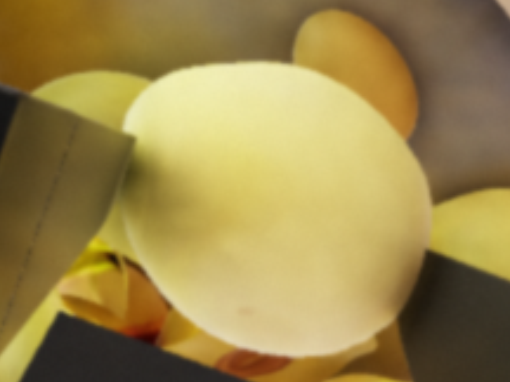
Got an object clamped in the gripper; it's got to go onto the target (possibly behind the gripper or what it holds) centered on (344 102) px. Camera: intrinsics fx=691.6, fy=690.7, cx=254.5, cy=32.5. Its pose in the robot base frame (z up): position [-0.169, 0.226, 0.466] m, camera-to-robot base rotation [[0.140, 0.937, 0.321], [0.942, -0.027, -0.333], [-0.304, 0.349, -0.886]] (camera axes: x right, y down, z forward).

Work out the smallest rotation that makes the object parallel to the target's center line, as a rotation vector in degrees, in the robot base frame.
[7, -12, 0]

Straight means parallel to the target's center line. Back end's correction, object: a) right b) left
b

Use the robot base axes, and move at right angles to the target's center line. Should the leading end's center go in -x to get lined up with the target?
yes

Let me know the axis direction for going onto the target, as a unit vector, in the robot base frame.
[0.00, 0.00, -1.00]

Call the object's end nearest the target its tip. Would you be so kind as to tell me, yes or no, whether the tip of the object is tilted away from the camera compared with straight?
No

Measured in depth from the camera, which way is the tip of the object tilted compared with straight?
Toward the camera

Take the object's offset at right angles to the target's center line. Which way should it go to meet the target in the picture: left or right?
Right

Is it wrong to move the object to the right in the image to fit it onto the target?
No

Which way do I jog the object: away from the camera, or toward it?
toward

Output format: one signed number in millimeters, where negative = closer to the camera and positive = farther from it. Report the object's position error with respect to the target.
7.1

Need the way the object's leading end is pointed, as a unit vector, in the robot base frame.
[-0.21, -0.12, -0.97]
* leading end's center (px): [274, 193]
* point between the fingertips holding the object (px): [272, 209]
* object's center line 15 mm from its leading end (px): [264, 251]
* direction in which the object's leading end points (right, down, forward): [0.15, -0.54, 0.83]
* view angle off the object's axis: 46.3°
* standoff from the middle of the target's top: 35.2 mm
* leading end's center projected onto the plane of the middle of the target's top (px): [313, 115]
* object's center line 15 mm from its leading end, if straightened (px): [252, 238]
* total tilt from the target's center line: 14.2°
